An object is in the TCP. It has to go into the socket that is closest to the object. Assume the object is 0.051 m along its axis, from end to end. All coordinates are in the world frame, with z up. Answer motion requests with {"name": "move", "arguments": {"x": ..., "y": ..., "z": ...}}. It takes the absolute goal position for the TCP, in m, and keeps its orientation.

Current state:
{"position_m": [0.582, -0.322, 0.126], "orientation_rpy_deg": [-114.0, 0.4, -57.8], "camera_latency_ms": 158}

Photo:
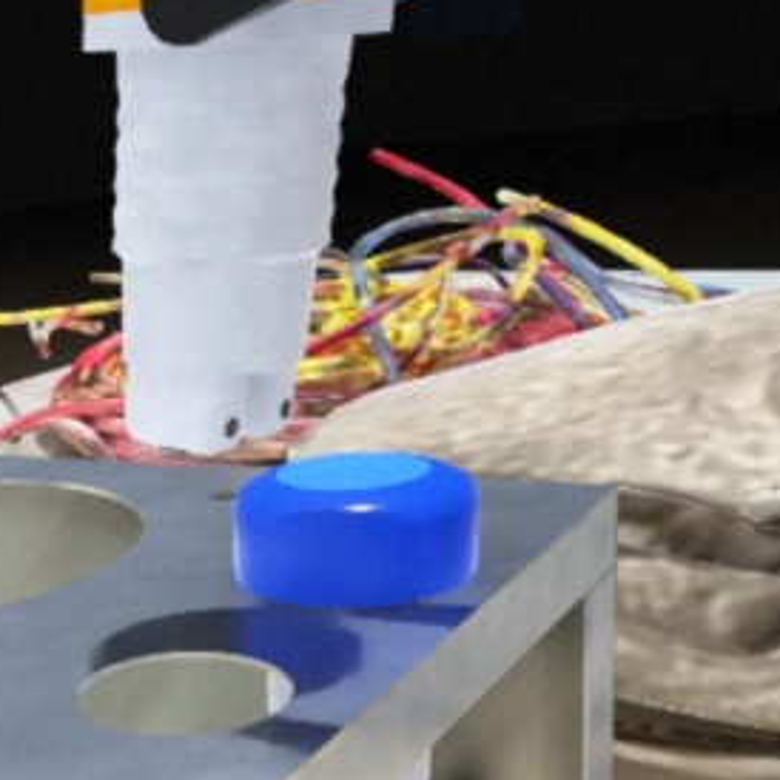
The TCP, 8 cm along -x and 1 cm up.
{"name": "move", "arguments": {"x": 0.502, "y": -0.322, "z": 0.136}}
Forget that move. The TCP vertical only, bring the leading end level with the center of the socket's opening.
{"name": "move", "arguments": {"x": 0.582, "y": -0.322, "z": 0.103}}
